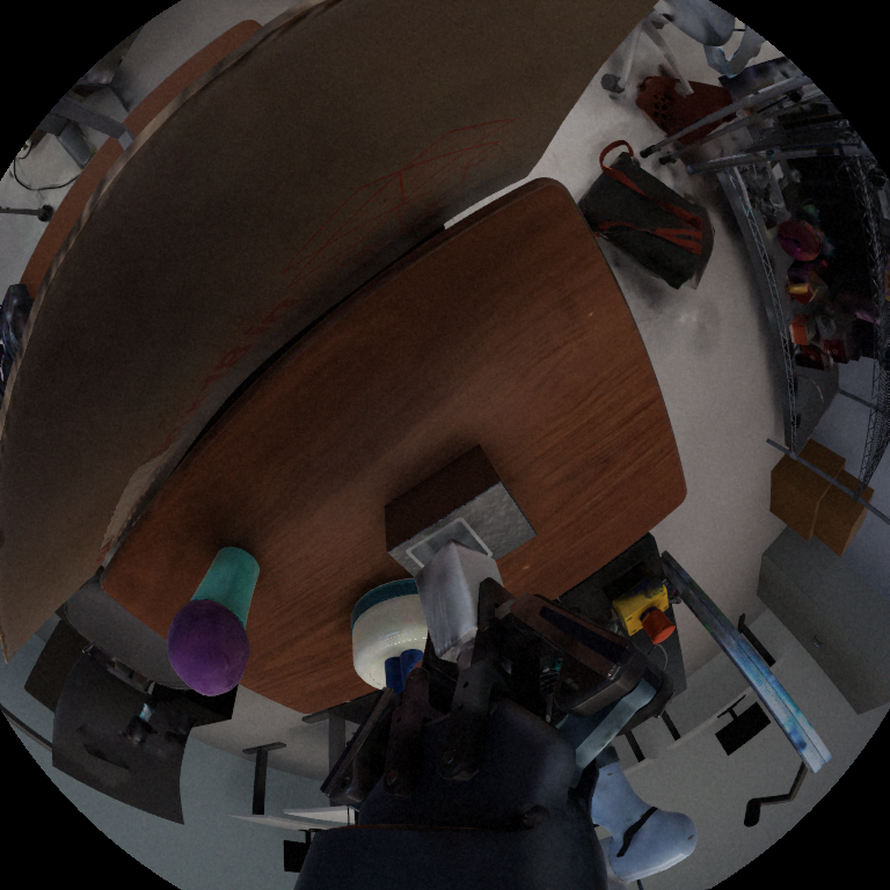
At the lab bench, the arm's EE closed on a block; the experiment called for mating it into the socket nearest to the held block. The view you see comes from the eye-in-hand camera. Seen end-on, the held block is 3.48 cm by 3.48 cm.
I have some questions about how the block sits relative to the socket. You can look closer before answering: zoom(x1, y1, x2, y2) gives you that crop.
zoom(310, 440, 580, 710)
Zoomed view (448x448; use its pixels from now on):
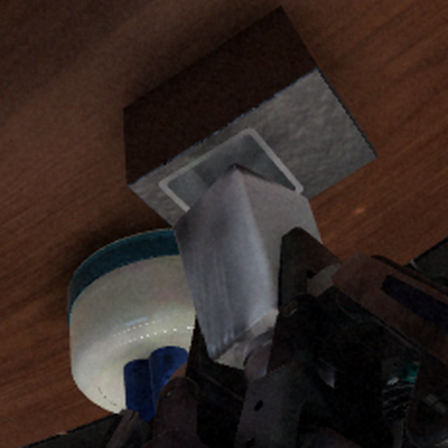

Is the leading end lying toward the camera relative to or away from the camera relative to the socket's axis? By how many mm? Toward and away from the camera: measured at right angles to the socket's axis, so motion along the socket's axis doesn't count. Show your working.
Leading end at (240, 212), socket at (233, 187)
Gap along the axis ≈ 25.7 mm
Pushed straight in, it lands at (227, 166)
Its miss has a component of 22.2 px toward the camera
Scale that way ≈ 1.9 px/mm
Offset = 22.2 / 1.9 = 11.7 mm
=> Toward, 11.7 mm

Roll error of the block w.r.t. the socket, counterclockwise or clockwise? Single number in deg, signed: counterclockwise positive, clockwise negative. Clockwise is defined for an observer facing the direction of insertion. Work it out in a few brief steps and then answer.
Across its leading end, its midline runs from (210, 242) to (272, 179)
Matched to the socket, that would run from (199, 236) to (283, 187)
So it's rolled about 19° counterclockwise
=> 19

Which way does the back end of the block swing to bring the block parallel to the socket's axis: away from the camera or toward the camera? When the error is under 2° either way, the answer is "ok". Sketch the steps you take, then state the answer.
Leading end at (240, 212)
30 mm back along its center line: (259, 276)
If it were straight, that would be at (259, 277)
The difference has a component of 0.5 px toward the camera
At about 1.92 px/mm, that's 0.5 / 1.92 = 0.3 mm
Its back end leans asin(0.3 / 30) = 1° that way, so its leading end points away from the camera
=> ok

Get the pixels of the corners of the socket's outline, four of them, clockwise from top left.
(164, 184), (249, 132), (297, 189), (219, 235)

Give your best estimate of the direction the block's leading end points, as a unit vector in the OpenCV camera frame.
[-0.17, -0.40, 0.90]

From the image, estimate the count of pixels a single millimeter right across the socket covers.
2.6

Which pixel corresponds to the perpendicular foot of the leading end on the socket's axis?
(246, 234)
